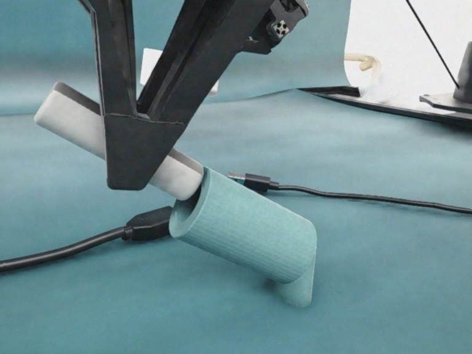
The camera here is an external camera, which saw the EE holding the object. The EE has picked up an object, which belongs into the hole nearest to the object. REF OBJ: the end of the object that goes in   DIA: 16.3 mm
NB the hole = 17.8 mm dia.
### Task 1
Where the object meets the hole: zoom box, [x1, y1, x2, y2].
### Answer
[30, 80, 250, 300]
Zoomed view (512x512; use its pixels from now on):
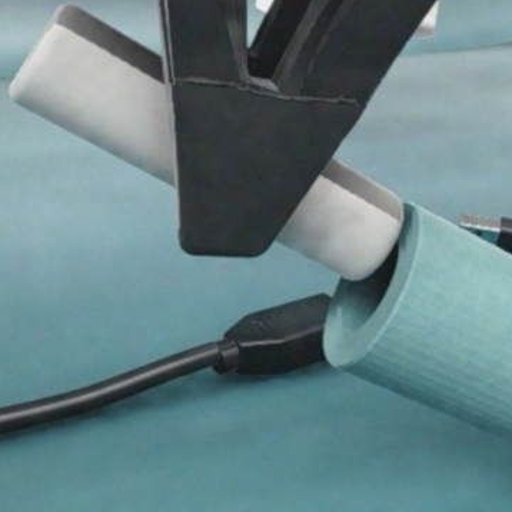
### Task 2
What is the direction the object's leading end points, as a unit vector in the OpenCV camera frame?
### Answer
[0.77, 0.46, 0.44]
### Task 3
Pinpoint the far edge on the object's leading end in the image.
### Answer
(363, 234)
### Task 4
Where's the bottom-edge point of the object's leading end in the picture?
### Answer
(355, 283)
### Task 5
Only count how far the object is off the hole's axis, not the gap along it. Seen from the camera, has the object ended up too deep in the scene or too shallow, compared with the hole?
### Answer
Too deep
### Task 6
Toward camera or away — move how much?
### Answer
1 mm toward the camera.
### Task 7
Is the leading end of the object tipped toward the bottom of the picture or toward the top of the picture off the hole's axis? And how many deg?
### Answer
Down, 3°
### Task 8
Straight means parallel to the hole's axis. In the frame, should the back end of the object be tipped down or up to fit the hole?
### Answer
down
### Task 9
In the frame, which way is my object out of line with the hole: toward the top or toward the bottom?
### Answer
top
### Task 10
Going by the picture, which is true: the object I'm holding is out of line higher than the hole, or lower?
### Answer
higher
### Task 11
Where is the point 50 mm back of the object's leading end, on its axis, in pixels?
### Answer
(93, 80)
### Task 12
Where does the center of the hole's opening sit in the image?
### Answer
(369, 282)
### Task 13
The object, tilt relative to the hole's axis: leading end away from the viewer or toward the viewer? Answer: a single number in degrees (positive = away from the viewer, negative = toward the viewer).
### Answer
2
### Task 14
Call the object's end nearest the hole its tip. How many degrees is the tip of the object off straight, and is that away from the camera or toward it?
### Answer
2°, away from the camera
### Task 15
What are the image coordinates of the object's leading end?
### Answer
(379, 241)
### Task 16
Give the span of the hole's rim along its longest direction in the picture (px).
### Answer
107 px
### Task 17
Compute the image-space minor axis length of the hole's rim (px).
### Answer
37 px
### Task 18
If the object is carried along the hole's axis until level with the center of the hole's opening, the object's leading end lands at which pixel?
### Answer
(385, 244)
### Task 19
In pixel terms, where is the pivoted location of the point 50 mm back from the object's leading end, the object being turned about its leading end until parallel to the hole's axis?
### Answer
(85, 94)
